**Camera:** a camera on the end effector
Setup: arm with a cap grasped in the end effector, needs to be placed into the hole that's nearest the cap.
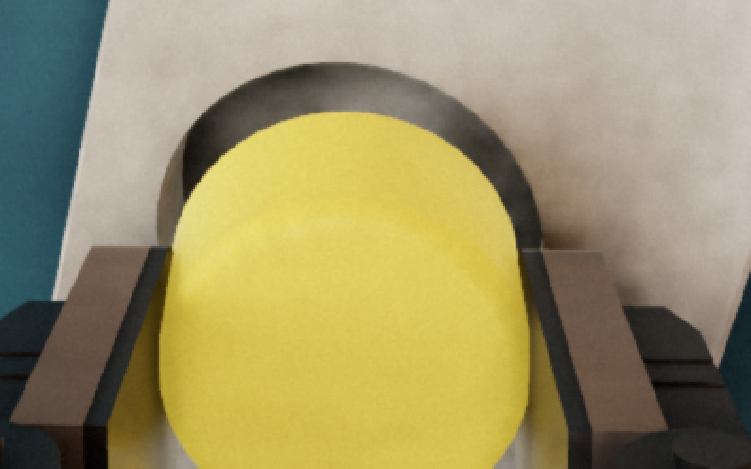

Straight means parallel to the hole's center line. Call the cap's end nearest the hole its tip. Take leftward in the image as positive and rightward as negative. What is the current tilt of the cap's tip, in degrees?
8°
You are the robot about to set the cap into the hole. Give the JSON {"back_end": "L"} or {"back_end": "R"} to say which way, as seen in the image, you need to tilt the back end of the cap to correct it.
{"back_end": "L"}
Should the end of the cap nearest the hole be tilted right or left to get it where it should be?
right
